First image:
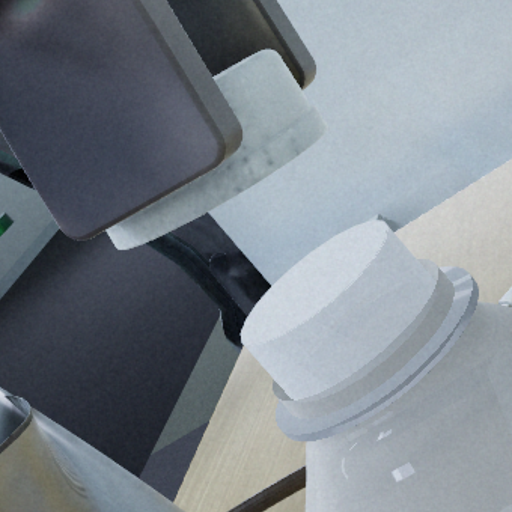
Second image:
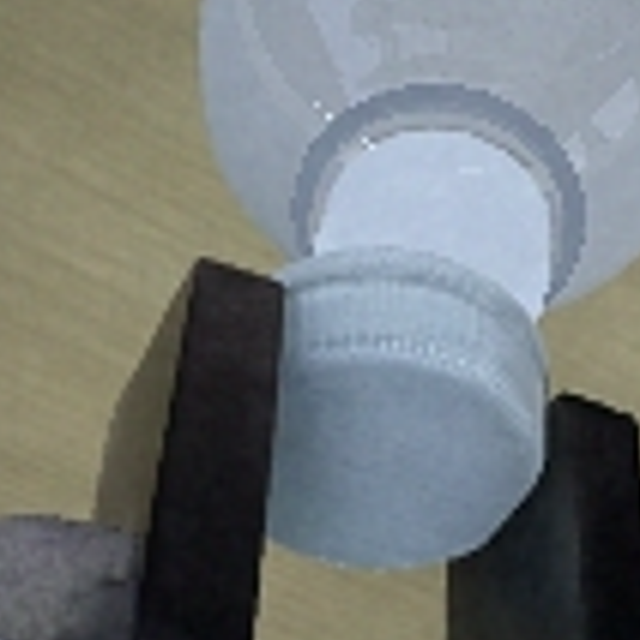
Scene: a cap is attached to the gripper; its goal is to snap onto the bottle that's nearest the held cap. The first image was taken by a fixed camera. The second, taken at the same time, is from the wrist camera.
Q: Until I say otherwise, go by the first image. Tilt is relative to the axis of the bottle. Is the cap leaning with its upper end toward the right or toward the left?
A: Its upper end is leaning toward the right.
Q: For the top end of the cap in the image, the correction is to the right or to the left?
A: left
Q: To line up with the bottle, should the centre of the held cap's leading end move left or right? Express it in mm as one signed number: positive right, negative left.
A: 0.8
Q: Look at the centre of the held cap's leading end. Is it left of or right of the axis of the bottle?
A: Left
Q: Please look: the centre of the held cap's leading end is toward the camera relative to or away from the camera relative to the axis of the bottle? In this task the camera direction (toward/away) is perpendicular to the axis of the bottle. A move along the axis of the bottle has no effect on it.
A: Toward
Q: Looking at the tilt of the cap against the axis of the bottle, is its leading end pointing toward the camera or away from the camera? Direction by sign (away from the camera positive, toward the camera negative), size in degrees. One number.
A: -3
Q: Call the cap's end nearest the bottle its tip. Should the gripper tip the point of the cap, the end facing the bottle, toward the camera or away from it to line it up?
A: Away from it
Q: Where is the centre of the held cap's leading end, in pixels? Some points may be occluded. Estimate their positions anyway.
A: [221, 188]
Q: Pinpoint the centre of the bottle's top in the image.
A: [311, 280]
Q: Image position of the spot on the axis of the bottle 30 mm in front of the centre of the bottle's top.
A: [146, 92]
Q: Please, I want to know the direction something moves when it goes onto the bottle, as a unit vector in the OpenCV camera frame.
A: [0.66, 0.75, 0.05]
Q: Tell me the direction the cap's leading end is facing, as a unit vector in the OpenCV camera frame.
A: [0.51, 0.86, 0.01]
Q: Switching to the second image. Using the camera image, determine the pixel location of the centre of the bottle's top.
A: [429, 278]
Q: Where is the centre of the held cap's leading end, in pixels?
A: [381, 368]
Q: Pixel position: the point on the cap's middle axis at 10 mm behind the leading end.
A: [375, 457]
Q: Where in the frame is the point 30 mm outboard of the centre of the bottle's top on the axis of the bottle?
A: [399, 484]
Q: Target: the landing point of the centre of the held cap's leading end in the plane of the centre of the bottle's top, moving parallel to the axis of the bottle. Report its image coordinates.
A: [399, 268]
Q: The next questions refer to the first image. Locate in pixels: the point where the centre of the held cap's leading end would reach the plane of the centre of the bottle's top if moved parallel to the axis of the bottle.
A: [310, 290]
